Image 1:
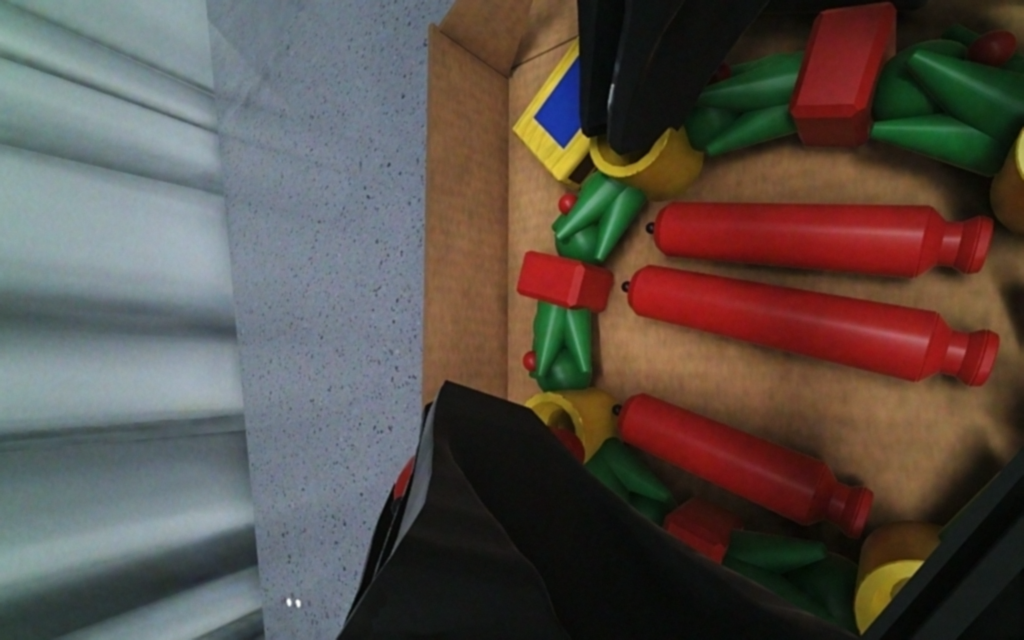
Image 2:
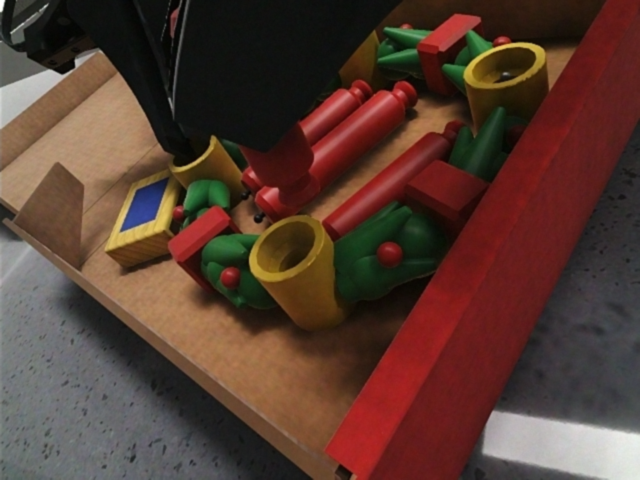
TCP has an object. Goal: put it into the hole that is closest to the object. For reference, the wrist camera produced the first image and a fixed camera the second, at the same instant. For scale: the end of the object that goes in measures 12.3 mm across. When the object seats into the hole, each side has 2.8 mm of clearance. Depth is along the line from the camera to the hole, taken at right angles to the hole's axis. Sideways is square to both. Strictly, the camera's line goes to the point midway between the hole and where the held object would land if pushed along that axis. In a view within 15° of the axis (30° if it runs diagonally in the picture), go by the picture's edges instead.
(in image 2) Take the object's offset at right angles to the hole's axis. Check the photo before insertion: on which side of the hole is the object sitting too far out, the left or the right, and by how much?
The right, 11.8 mm
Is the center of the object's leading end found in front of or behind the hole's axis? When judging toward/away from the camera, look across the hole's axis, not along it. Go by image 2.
Behind
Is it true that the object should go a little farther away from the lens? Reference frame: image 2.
No
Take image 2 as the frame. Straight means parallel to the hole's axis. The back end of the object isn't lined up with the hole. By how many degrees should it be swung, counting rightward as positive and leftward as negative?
-3°
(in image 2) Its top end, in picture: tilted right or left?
right
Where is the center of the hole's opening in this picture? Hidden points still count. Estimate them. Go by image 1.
x=548, y=433
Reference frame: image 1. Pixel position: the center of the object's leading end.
x=566, y=451
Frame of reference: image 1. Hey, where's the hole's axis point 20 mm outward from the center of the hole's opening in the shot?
x=505, y=442
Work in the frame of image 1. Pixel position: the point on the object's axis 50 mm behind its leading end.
x=429, y=497
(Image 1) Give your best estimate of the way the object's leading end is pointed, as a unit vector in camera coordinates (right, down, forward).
[0.58, 0.07, 0.81]
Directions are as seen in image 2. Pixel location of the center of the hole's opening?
x=285, y=246
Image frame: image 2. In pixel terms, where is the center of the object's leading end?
x=301, y=195
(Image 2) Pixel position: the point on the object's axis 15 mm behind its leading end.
x=278, y=151
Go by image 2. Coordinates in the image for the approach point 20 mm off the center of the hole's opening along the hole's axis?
x=249, y=197
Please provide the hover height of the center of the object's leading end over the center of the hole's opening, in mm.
9.2 mm
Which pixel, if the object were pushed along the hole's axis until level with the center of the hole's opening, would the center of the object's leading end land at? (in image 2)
x=315, y=217
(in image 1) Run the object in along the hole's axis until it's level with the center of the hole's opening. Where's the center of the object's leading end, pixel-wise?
x=584, y=446
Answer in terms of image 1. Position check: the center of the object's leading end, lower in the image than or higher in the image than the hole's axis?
Lower
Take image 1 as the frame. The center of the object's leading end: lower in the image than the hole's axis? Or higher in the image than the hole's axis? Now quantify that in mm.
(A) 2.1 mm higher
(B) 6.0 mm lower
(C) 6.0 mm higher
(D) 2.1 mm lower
B
